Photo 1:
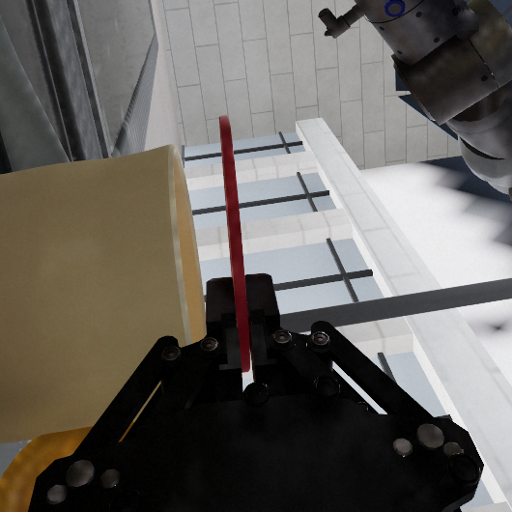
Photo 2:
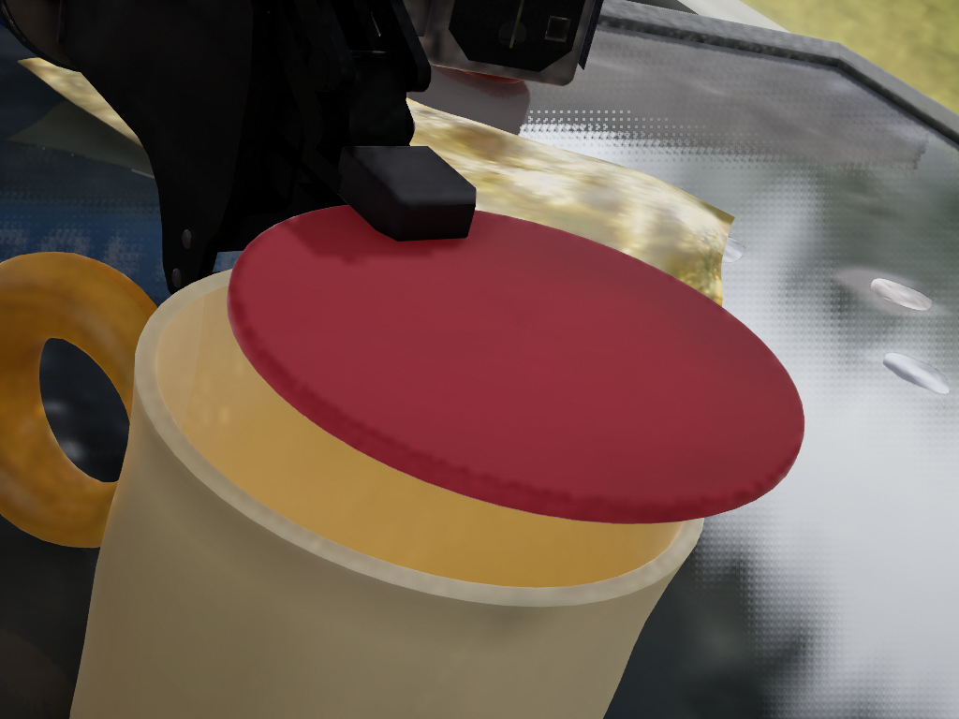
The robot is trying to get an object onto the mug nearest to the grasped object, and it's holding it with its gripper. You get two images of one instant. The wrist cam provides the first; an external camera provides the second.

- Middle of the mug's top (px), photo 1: (194, 272)
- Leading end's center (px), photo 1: (228, 239)
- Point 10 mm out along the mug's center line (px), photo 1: (221, 268)
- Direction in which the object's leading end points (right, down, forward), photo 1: [-0.99, 0.08, -0.06]
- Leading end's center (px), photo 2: (518, 347)
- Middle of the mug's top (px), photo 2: (433, 401)
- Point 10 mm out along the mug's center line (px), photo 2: (451, 348)
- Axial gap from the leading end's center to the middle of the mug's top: 0.0139 m
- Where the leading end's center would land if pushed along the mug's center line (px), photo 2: (490, 421)
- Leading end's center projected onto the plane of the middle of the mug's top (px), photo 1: (190, 245)

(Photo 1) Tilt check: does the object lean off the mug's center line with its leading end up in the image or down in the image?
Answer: Up

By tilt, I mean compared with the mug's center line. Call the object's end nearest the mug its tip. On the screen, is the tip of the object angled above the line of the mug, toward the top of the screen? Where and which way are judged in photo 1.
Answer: Yes
